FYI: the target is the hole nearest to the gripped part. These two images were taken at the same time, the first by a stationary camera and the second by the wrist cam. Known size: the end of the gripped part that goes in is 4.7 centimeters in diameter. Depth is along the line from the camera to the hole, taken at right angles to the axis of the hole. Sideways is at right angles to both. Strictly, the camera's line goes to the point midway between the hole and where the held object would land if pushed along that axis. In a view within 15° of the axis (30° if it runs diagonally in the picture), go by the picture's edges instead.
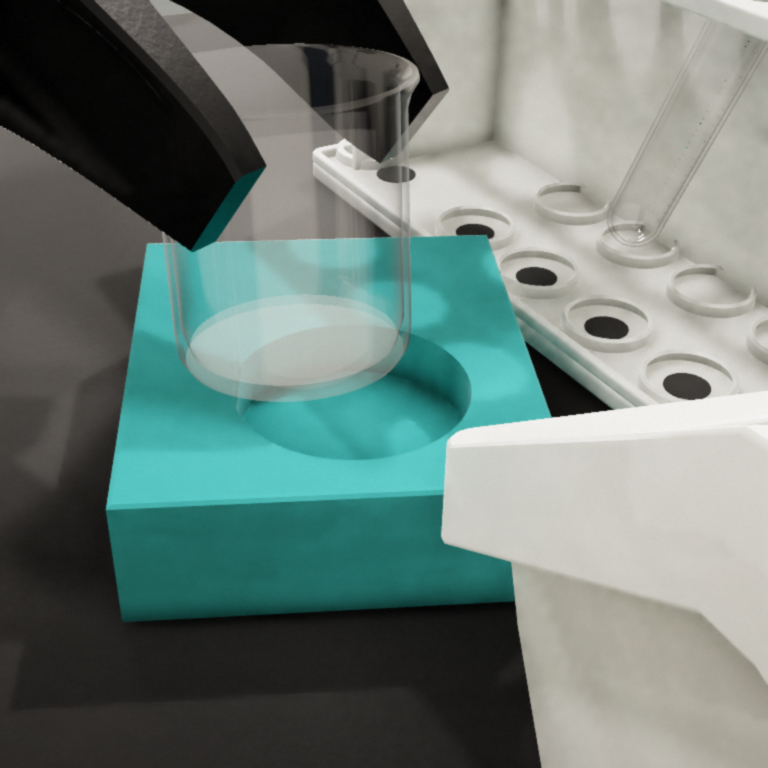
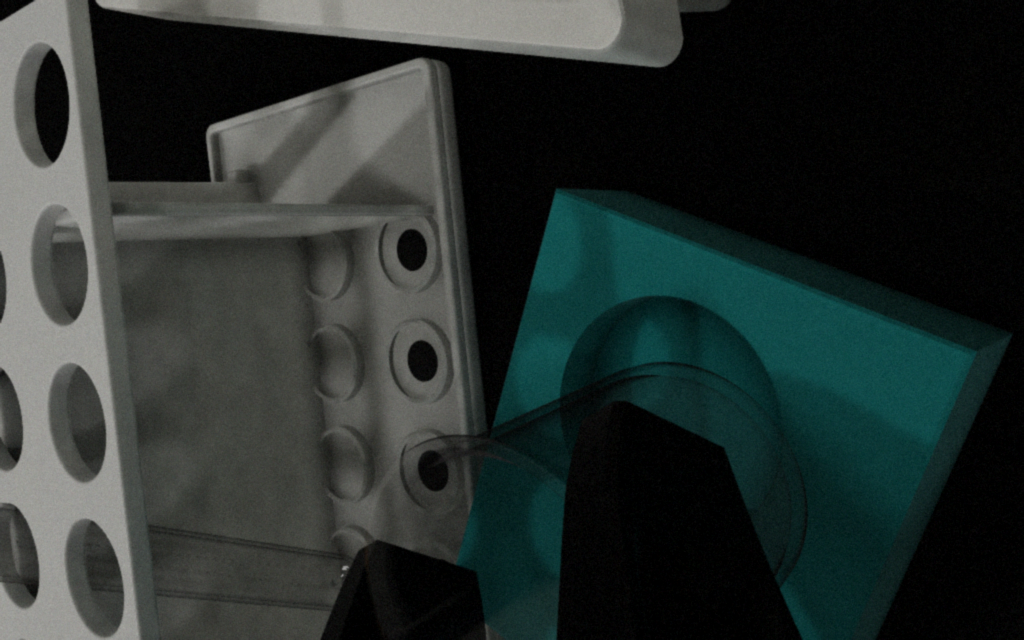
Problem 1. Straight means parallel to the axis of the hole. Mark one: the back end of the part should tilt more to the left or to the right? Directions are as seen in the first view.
right

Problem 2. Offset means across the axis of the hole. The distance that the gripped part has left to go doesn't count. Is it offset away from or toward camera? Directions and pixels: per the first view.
Away

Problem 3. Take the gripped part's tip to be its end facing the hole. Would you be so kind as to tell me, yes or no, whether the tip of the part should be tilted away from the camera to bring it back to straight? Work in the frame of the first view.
Yes

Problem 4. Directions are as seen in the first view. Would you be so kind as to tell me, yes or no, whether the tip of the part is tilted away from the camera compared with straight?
No

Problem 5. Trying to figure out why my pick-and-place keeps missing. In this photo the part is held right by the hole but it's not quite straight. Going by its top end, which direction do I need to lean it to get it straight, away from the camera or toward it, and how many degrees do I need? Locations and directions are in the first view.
Toward the camera, 6.0°

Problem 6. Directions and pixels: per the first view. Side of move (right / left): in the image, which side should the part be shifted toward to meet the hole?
Right

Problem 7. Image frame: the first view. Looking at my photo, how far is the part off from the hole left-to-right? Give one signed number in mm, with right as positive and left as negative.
-11.3 mm

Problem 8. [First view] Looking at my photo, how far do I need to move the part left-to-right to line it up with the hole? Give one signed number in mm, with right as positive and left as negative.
+11.3 mm
